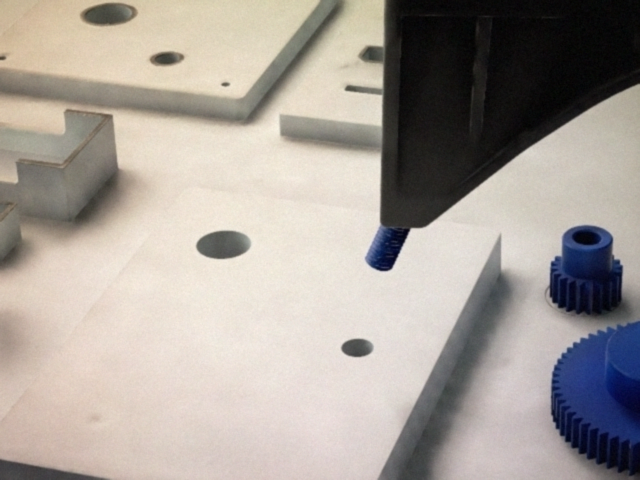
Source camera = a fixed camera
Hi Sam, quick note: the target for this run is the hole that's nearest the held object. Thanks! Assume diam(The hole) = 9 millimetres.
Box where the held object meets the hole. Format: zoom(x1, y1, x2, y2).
zoom(310, 180, 530, 400)
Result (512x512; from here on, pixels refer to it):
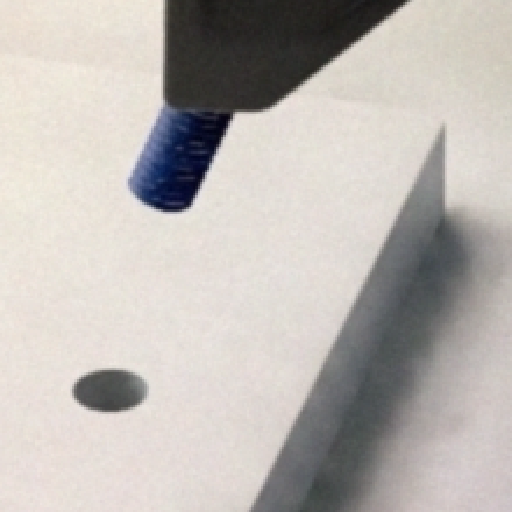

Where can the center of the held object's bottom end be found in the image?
(159, 193)

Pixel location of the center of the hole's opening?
(111, 390)

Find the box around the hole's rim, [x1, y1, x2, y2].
[73, 369, 148, 410]

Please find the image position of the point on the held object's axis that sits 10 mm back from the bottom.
(190, 126)

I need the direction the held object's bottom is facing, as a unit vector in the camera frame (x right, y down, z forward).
[-0.35, 0.78, 0.52]

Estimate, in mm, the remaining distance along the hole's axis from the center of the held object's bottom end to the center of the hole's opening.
28.2 mm

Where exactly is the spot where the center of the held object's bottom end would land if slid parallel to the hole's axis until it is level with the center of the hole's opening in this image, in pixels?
(165, 391)

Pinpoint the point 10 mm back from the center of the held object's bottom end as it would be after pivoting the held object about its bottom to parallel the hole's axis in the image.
(158, 120)

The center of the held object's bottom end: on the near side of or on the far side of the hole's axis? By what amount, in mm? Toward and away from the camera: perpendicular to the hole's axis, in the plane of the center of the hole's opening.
0.6 mm to the near side

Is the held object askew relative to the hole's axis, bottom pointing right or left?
Left

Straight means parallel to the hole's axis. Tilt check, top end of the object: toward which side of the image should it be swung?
Left

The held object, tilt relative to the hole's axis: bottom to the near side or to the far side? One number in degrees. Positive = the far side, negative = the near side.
2

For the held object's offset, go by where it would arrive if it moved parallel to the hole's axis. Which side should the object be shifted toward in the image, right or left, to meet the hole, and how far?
Left, 6.6 mm
